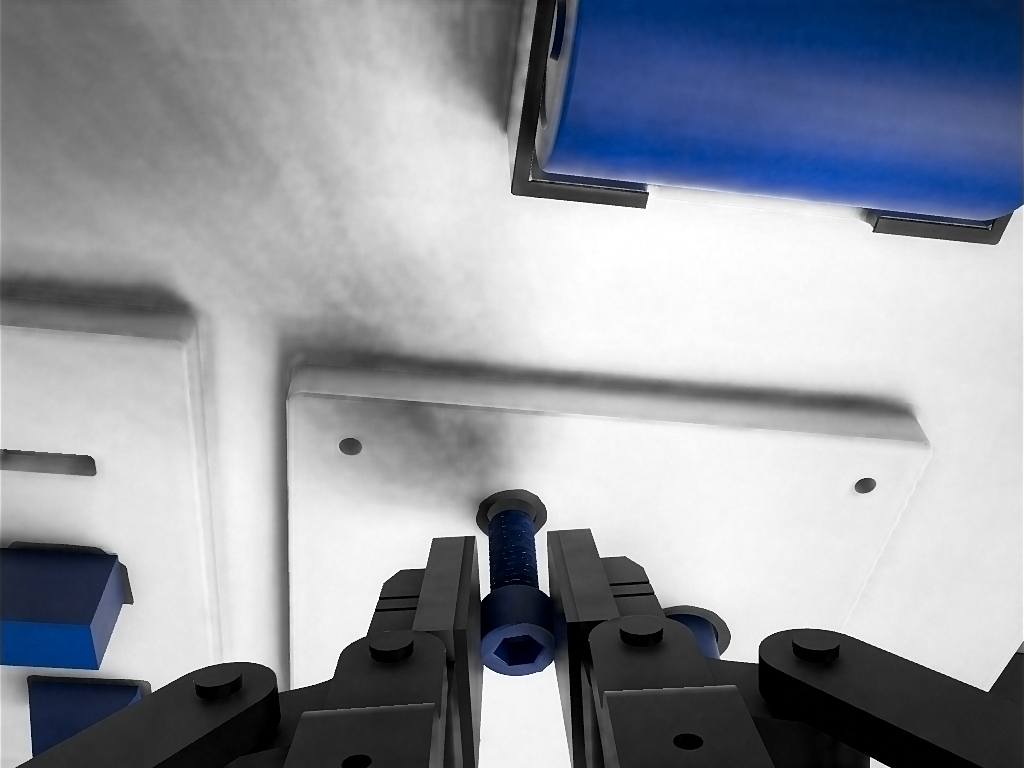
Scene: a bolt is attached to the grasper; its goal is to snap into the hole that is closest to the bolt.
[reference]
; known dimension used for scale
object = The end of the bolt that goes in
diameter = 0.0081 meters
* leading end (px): [510, 524]
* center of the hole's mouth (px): [511, 516]
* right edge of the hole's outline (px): [536, 515]
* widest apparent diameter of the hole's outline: 50 px
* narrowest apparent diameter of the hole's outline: 35 px
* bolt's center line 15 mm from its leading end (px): [514, 586]
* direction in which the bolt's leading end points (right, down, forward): [-0.04, -0.57, 0.82]
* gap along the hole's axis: 0.5 mm
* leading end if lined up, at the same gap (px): [511, 518]
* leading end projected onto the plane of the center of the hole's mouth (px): [510, 522]
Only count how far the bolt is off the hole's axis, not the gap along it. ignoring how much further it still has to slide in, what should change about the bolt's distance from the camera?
make it closer
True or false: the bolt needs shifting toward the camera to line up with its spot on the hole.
True
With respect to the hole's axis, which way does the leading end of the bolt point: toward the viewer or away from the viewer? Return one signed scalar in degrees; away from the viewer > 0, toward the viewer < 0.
2
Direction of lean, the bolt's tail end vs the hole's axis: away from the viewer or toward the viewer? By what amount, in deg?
2 degrees toward
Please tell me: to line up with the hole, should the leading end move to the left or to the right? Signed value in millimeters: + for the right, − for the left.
0.3
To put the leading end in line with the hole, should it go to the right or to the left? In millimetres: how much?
0.3 mm right
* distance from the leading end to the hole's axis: 1.7 mm
